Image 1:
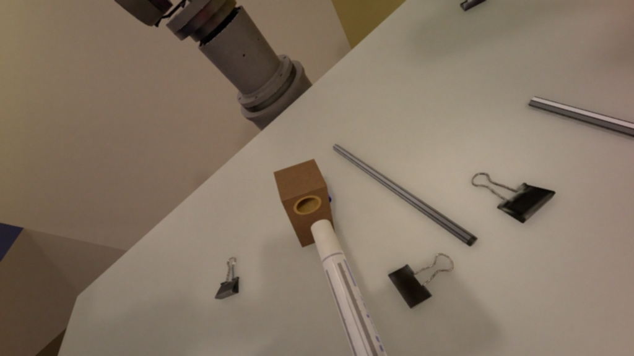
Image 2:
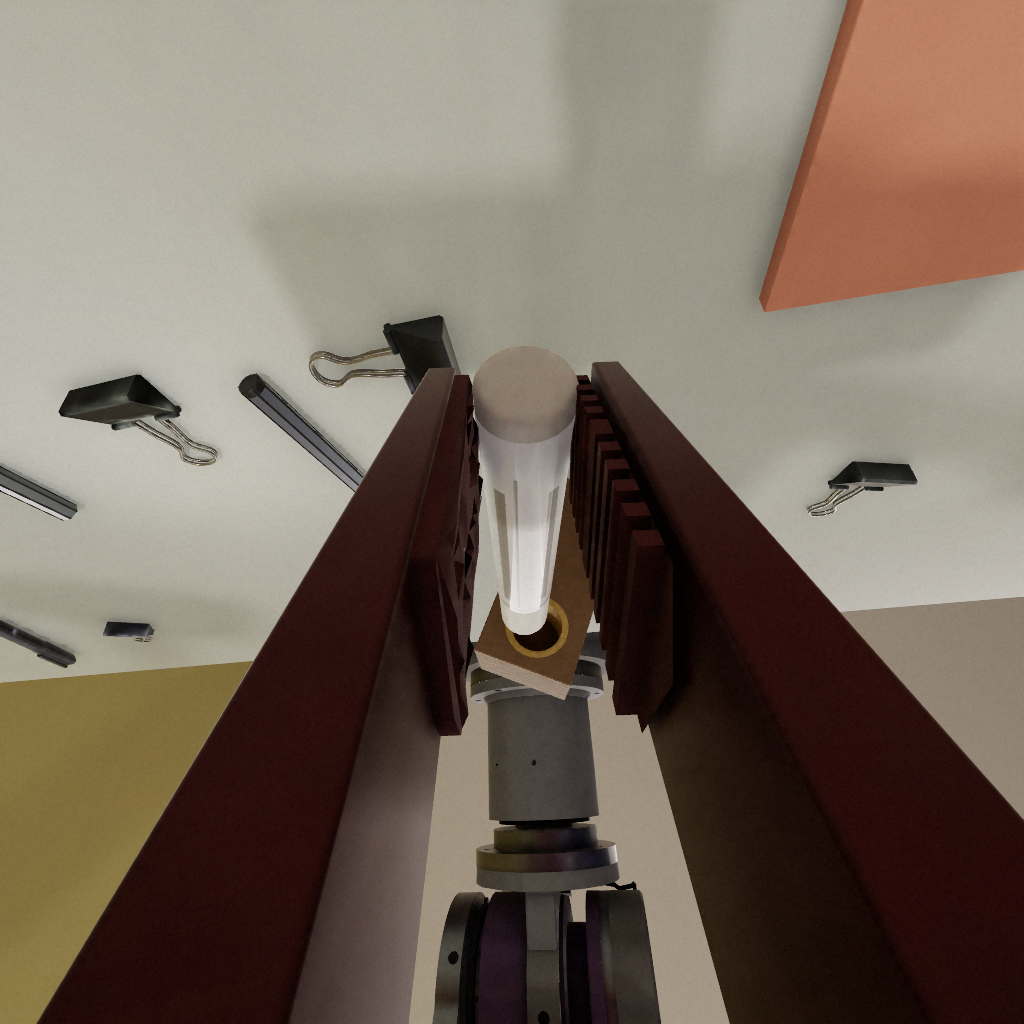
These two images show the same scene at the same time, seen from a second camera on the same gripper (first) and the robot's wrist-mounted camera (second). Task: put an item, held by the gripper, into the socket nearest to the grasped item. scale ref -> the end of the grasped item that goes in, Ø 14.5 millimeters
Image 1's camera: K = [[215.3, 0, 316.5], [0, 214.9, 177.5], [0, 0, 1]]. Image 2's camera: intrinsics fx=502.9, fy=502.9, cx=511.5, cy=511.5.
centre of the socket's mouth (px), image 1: (307, 205)
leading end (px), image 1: (320, 225)
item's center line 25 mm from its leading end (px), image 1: (332, 257)
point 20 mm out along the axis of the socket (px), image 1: (315, 226)
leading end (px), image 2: (524, 613)
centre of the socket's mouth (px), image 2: (536, 625)
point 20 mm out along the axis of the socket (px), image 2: (538, 608)
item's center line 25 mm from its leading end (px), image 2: (524, 586)
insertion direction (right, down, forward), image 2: [0.02, 0.48, 0.88]
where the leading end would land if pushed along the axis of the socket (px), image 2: (524, 632)
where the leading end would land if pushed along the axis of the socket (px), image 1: (310, 201)

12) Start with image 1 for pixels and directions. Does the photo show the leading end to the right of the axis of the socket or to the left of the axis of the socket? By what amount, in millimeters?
4 mm right

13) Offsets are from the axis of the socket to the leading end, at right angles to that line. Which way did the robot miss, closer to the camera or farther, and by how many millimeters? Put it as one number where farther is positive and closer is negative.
-4 mm

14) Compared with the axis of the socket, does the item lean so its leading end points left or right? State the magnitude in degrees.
0°
